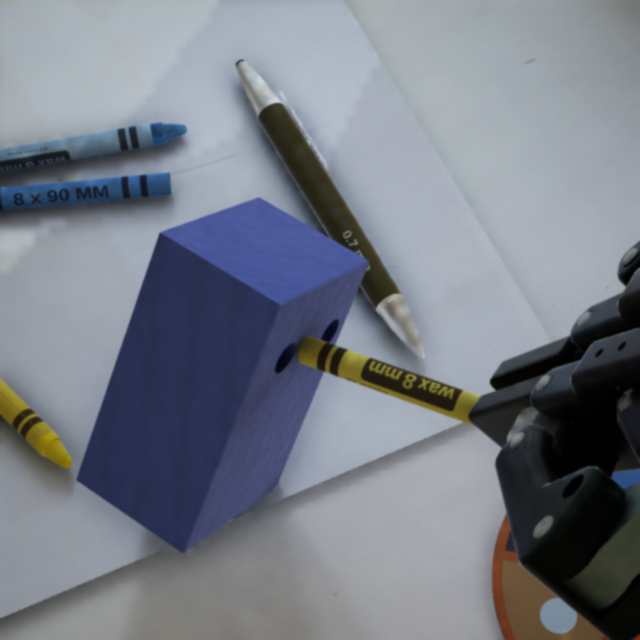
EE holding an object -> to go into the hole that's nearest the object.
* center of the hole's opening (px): [285, 358]
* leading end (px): [304, 349]
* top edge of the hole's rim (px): [294, 342]
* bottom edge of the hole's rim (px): [276, 373]
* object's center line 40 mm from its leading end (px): [433, 395]
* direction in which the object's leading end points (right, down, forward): [-0.88, -0.30, 0.37]
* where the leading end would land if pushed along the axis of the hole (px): [299, 346]
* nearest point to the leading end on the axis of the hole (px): [290, 361]
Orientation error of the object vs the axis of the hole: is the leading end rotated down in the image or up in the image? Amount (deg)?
down, 11 degrees
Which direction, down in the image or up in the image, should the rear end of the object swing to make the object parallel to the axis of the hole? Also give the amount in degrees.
down, 11 degrees
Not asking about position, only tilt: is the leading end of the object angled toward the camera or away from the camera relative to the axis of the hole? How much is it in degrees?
away, 5 degrees
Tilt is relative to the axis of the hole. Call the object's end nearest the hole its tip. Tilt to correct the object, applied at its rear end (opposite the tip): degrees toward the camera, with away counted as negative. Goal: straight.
-5°
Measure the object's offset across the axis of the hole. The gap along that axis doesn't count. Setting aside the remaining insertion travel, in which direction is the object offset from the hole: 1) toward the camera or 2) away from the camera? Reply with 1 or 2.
2
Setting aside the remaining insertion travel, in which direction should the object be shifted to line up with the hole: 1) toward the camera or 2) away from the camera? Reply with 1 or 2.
1
